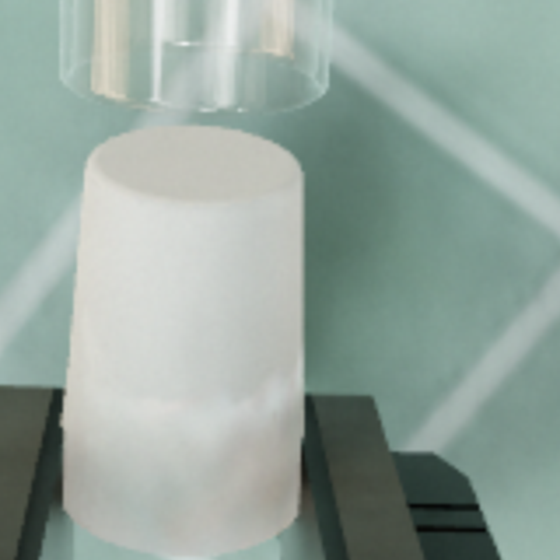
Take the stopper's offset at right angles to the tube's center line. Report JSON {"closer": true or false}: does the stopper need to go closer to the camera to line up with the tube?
{"closer": false}
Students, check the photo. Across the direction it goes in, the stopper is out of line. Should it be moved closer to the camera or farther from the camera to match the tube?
Farther
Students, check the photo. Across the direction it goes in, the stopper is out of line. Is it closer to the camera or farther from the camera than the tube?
Closer
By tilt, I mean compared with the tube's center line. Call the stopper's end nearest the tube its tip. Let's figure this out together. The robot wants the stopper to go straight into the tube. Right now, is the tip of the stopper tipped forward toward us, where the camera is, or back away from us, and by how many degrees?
Forward toward us, 5.1 degrees.
